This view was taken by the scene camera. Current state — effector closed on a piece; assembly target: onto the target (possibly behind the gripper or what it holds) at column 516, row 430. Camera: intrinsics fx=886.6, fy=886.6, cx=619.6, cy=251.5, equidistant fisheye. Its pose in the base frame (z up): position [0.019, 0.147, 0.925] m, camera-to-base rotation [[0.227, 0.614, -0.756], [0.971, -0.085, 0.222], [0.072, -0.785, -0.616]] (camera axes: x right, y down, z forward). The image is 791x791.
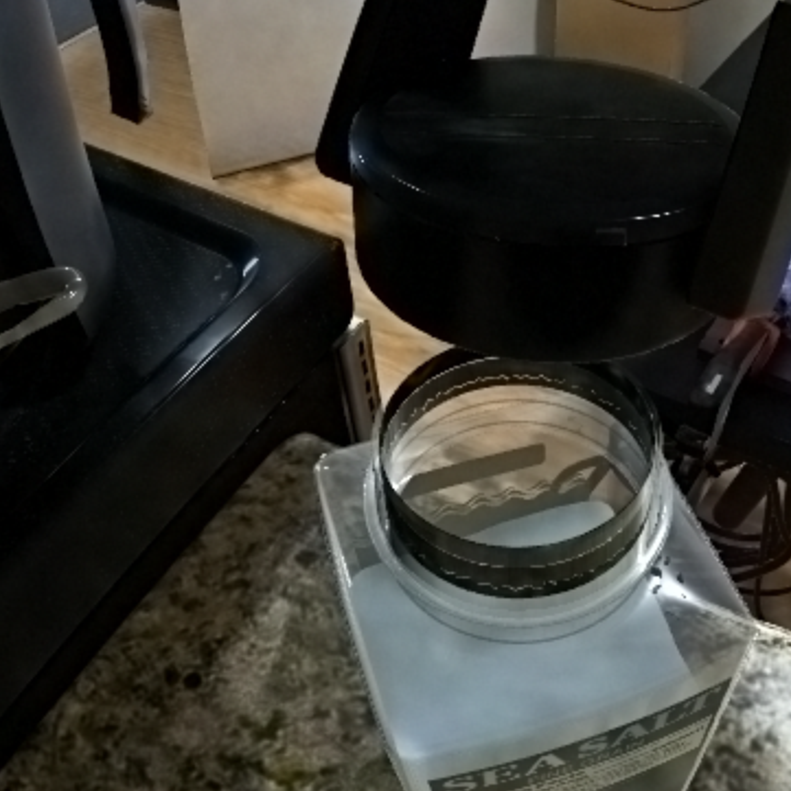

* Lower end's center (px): [548, 244]
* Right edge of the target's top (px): [664, 430]
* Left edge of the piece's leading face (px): [358, 236]
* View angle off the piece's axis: 59°
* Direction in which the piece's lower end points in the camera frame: [-0.10, 0.85, 0.52]
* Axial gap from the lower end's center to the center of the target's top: 35 mm
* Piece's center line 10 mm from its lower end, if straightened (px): [550, 186]
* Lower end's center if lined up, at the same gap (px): [515, 265]
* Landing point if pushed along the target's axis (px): [544, 409]

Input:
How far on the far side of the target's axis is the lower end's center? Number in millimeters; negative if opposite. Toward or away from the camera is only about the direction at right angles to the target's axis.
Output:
5

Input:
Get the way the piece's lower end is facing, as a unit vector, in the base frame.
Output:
[0.11, -0.05, -0.99]

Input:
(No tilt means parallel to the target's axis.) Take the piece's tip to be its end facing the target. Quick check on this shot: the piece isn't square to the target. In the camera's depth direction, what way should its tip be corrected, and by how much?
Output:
Away from the camera, 6°

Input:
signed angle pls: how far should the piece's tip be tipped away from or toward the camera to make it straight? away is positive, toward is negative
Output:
+6°

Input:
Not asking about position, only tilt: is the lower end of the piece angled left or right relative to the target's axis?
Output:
Left

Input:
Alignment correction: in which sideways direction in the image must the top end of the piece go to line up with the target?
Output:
Left
